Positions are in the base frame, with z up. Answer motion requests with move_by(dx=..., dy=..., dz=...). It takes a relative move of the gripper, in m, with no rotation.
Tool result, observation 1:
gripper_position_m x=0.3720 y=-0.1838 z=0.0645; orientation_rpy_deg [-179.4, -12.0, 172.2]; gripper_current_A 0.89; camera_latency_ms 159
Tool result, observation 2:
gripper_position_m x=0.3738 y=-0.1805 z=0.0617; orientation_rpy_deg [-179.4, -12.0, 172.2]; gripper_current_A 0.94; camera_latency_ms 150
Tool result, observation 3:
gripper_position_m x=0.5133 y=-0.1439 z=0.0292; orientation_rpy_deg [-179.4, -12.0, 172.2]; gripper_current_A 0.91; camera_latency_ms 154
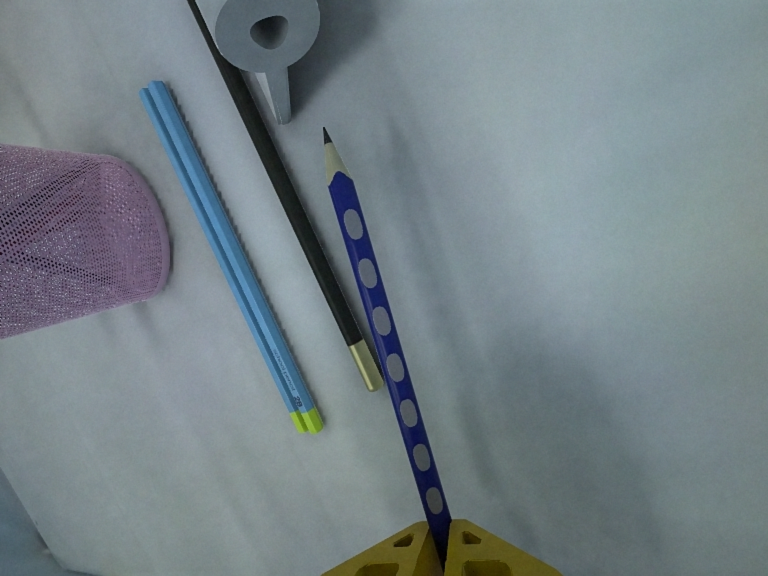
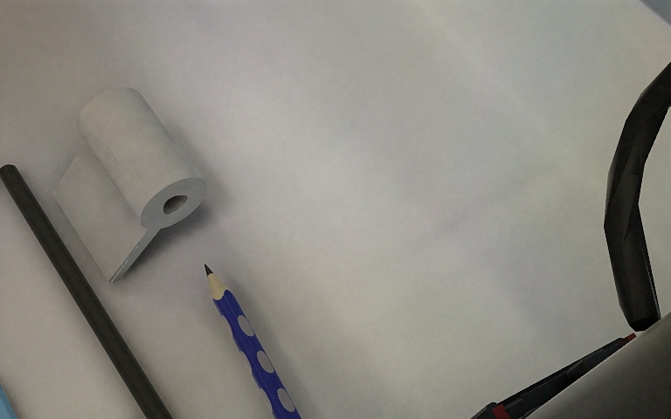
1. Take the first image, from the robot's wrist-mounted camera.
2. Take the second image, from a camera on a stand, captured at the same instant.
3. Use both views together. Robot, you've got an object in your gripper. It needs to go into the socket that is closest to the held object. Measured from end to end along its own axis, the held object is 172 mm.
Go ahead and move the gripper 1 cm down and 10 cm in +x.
move_by(dx=0.1000, dy=0.0000, dz=-0.0100)
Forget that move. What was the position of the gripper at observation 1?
x=0.3720 y=-0.1838 z=0.0645
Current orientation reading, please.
[-179.4, -12.0, 172.2]
